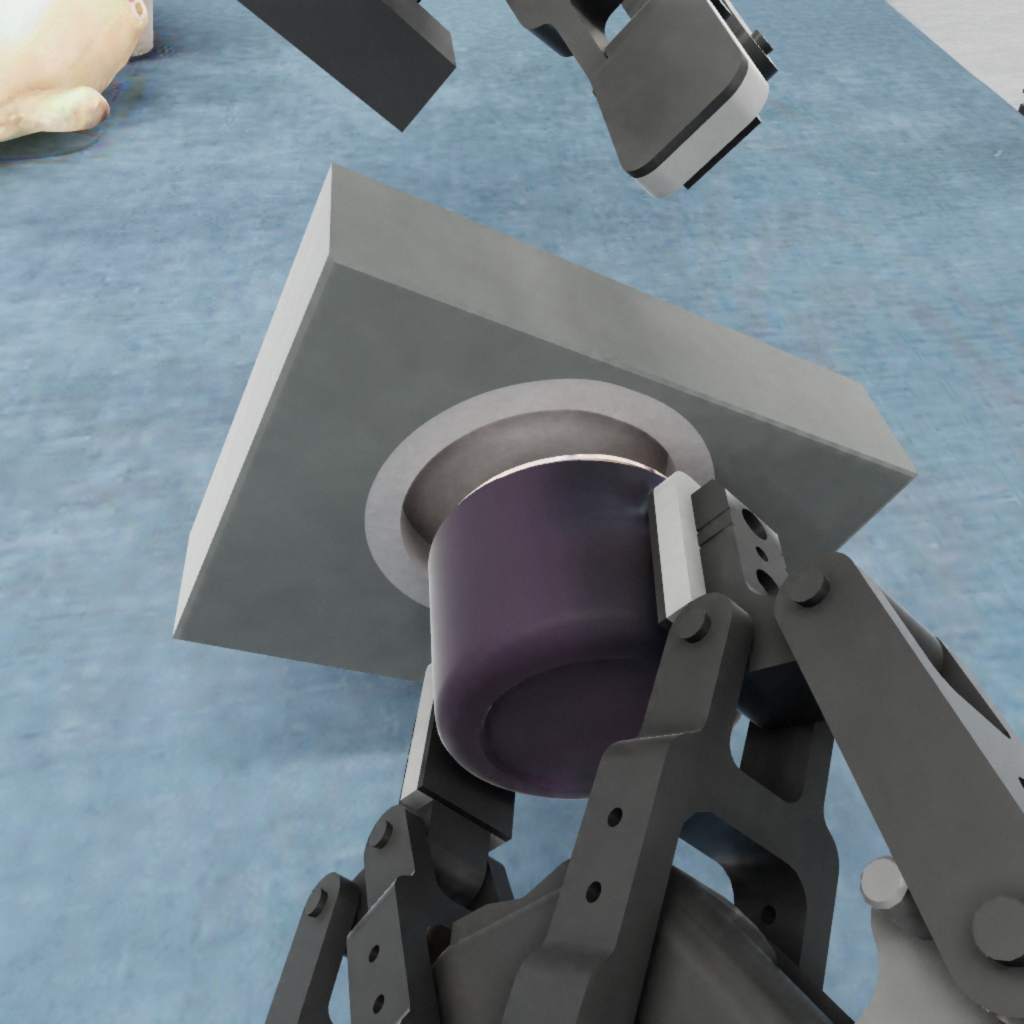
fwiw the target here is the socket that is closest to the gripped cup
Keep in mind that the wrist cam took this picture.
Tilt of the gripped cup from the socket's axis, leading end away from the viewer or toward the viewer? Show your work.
If it were straight, the gripped cup would be seen about 50° from end-on
It's seen about 47° from end-on
Its back end leans 50 - 47 = 3° toward the viewer, so its leading end points away from the viewer
So: away
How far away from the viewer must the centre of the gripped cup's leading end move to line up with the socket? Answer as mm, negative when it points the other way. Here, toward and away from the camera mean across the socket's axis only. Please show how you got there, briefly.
Leading end at (568, 554), socket at (542, 518)
Gap along the axis ≈ 9.0 mm
Pushed straight in, it lands at (561, 524)
Its miss has a component of 9.8 px away from the viewer
Scale that way ≈ 3.11 px/mm
Offset = 9.8 / 3.11 = 3.2 mm
So: -3.2
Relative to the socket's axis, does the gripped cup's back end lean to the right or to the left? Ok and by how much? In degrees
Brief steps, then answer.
Leading end at (568, 554)
30 mm back along its center line: (587, 670)
If it were straight, that would be at (595, 673)
The difference has a component of 7.4 px to the left
At about 5.33 px/mm, that's 7.4 / 5.33 = 1.4 mm
Its back end leans asin(1.4 / 30) = 3° that way, so its leading end points to the right
So: 3° left
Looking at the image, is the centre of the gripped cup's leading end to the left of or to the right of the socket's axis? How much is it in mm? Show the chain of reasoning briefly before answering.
Leading end at (568, 554), socket at (542, 518)
Gap along the axis ≈ 9.0 mm
Pushed straight in, it lands at (561, 524)
Its miss has a component of 18.2 px to the right
Scale that way ≈ 4.61 px/mm
Offset = 18.2 / 4.61 = 3.9 mm
So: 3.9 mm right
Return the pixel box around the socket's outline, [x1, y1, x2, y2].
[401, 409, 680, 605]
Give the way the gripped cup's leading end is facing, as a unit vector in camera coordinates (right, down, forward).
[-0.07, -0.69, 0.72]
